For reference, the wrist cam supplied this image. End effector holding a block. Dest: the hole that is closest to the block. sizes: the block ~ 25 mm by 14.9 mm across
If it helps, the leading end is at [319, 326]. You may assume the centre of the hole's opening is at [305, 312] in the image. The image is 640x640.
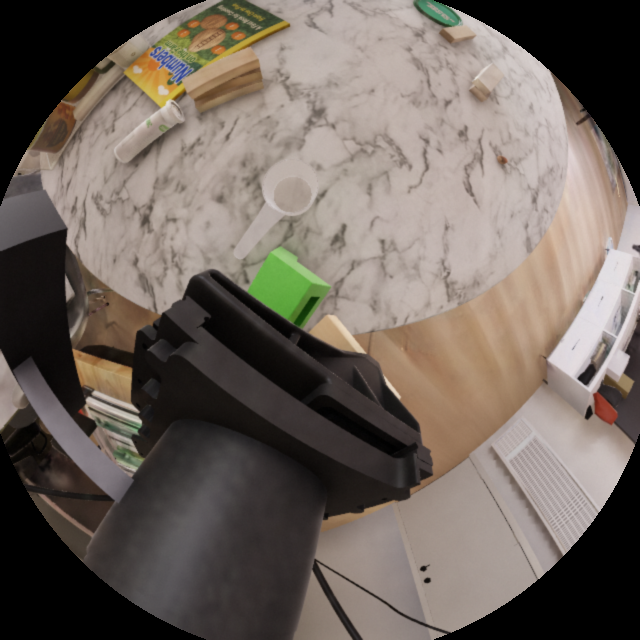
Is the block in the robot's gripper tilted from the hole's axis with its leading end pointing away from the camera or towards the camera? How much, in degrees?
8 degrees away
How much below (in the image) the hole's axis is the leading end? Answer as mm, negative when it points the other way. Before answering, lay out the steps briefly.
Leading end at [319, 326], hole at [305, 312]
Gap along the axis ≈ 15.9 mm
Pushed straight in, it lands at [302, 313]
Its miss has a component of 1.7 px down in the image
Scale that way ≈ 1.35 px/mm
Offset = 1.7 / 1.35 = 1.3 mm
Answer: 1.3
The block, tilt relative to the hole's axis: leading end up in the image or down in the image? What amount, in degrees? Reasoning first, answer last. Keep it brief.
Leading end at [319, 326]
10 mm back along its center line: [327, 337]
If it were straight, that would be at [330, 335]
The difference has a component of 3.1 px down in the image
At about 1.41 px/mm, that's 3.1 / 1.41 = 2.2 mm
Its tail end leans asin(2.2 / 10) = 13° that way, so its leading end points up in the image
Answer: 13 degrees up
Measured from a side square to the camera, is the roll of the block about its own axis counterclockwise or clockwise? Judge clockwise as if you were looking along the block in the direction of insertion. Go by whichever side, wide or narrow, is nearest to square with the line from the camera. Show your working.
Across its leading end, its midline runs from [308, 337] to [331, 314]
Square to the camera, that would run from [305, 337] to [333, 315]
So it's rolled about 21° counterclockwise
Answer: Counterclockwise
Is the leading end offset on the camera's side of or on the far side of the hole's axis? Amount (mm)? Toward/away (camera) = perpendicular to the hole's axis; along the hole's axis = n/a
Hard to tell from this view: probably between 11.0 mm to the camera's side and 1.0 mm to the far side. A closer look or another angle would help.
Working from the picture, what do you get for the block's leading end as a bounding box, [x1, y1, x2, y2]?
[302, 314, 335, 337]
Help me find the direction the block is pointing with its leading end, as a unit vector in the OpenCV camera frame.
[-0.58, -0.74, 0.33]
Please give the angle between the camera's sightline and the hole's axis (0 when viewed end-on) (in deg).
74
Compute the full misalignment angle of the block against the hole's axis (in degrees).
15
